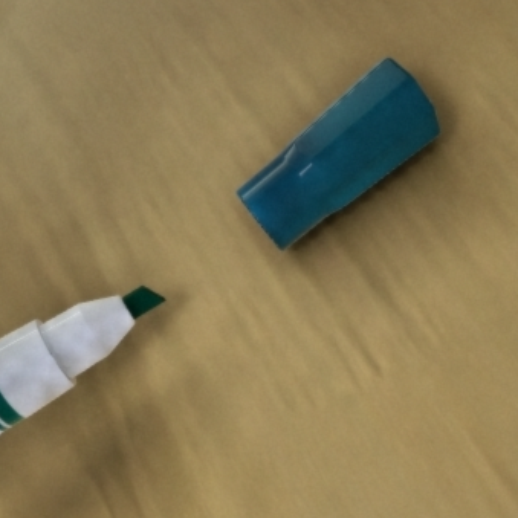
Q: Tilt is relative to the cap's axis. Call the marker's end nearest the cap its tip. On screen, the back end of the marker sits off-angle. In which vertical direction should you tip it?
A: Down
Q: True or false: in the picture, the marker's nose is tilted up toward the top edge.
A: False
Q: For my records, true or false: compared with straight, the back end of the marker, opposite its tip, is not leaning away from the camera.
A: True
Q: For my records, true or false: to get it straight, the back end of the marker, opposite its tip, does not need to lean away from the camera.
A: False
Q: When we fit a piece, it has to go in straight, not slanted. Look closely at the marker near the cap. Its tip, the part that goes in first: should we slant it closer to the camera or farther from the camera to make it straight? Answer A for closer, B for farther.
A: A
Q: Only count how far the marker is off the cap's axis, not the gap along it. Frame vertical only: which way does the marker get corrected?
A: Toward the bottom
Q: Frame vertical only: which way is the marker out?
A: Toward the top
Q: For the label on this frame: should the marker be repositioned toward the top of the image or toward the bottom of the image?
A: Bottom
